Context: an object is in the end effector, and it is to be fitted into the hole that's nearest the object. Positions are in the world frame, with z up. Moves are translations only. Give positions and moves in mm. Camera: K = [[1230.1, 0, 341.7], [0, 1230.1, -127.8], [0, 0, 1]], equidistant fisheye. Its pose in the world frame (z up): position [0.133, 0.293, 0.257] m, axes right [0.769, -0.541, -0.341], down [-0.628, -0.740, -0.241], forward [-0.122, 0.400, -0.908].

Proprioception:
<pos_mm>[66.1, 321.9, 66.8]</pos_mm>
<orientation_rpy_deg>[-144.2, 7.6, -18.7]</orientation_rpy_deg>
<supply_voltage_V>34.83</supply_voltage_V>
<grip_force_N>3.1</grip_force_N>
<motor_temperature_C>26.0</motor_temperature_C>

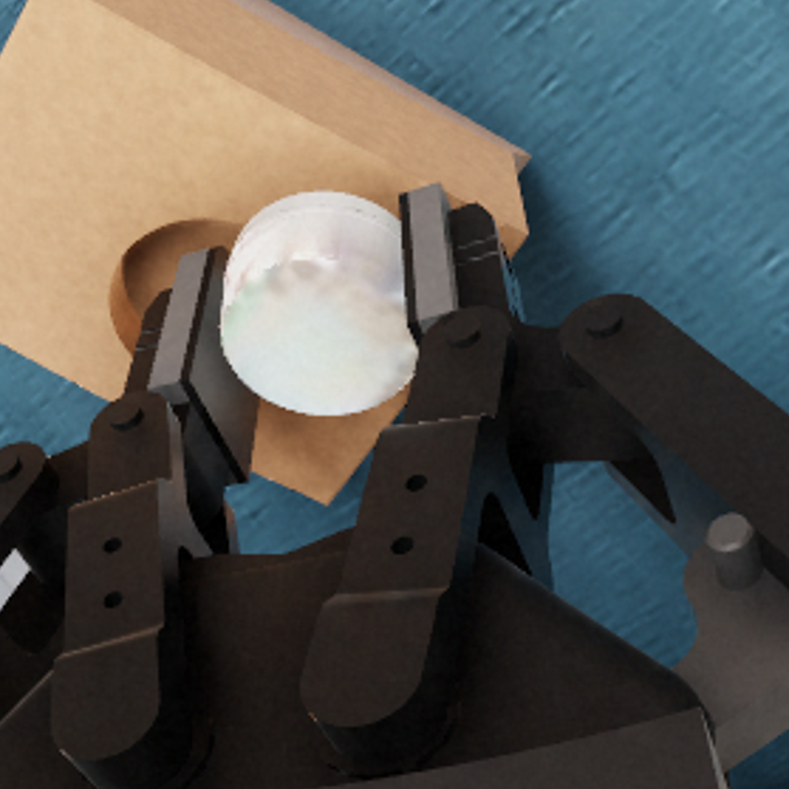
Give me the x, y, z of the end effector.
[66.1, 321.9, 66.8]
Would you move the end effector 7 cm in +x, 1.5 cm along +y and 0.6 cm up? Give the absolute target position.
[136.1, 336.9, 72.8]
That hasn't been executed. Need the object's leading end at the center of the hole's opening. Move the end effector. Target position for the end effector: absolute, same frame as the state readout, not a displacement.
[41.8, 328.7, 59.4]
